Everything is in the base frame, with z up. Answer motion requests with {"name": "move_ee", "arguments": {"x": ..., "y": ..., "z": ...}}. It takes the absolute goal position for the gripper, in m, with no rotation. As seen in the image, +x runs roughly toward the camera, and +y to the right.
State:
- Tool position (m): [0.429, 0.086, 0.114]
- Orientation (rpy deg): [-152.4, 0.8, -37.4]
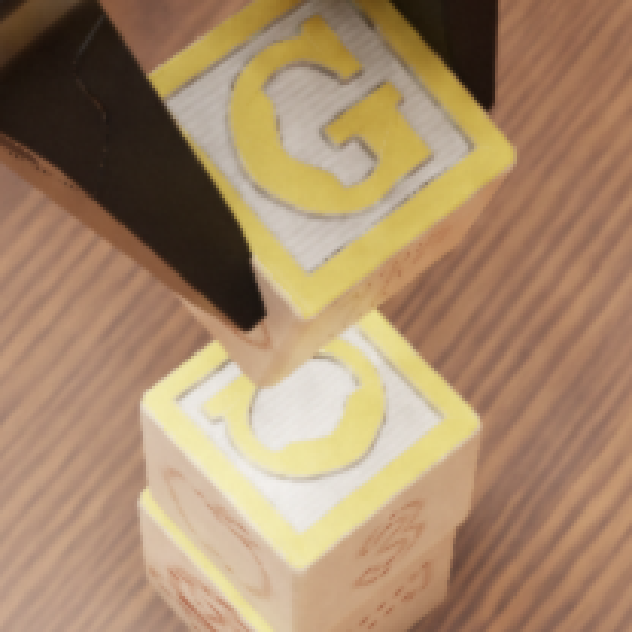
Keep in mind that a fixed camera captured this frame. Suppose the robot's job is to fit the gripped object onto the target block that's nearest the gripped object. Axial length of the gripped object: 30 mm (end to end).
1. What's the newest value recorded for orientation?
[-152.4, 0.8, -37.4]
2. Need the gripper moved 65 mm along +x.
{"name": "move_ee", "arguments": {"x": 0.494, "y": 0.086, "z": 0.114}}
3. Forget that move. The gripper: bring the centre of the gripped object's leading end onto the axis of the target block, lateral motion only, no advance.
{"name": "move_ee", "arguments": {"x": 0.438, "y": 0.091, "z": 0.114}}
